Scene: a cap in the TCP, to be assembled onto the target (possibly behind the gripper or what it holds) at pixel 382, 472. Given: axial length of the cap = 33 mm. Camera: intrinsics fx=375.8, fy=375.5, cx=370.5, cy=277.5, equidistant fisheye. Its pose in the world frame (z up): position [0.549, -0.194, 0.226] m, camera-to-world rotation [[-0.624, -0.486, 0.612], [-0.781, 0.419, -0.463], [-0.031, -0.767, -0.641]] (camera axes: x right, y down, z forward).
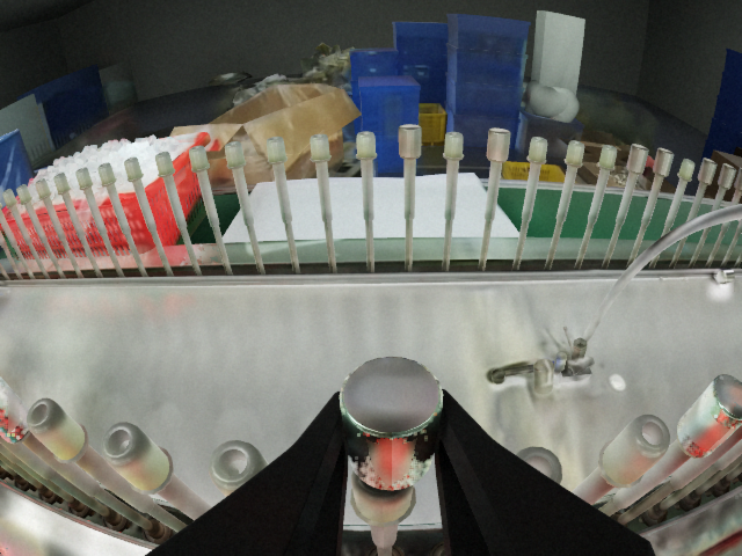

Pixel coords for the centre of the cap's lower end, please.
(391,453)

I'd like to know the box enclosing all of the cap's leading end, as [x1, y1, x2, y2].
[349, 419, 432, 490]

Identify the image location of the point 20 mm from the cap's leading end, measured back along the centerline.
(391,419)

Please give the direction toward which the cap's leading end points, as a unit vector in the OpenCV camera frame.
[0.04, 0.81, 0.58]

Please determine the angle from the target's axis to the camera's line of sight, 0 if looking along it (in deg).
20

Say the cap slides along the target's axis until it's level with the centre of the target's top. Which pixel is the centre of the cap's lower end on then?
(390,459)

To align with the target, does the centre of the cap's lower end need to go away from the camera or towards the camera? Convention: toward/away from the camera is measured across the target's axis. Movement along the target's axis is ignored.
towards

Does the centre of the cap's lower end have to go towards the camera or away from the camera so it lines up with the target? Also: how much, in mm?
4.7 mm towards

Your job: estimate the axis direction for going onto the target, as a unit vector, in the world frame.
[0.00, 0.00, -1.00]

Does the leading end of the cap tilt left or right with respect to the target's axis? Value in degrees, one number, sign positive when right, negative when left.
1

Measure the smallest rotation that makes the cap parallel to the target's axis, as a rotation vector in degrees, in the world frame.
[-2, -4, 0]

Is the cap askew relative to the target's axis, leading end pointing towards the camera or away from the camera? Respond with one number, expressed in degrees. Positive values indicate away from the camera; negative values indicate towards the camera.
-4

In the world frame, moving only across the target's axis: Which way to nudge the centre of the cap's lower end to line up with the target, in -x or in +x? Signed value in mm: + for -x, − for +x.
1.9

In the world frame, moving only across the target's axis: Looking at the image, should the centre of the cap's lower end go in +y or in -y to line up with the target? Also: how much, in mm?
5.0 mm +y
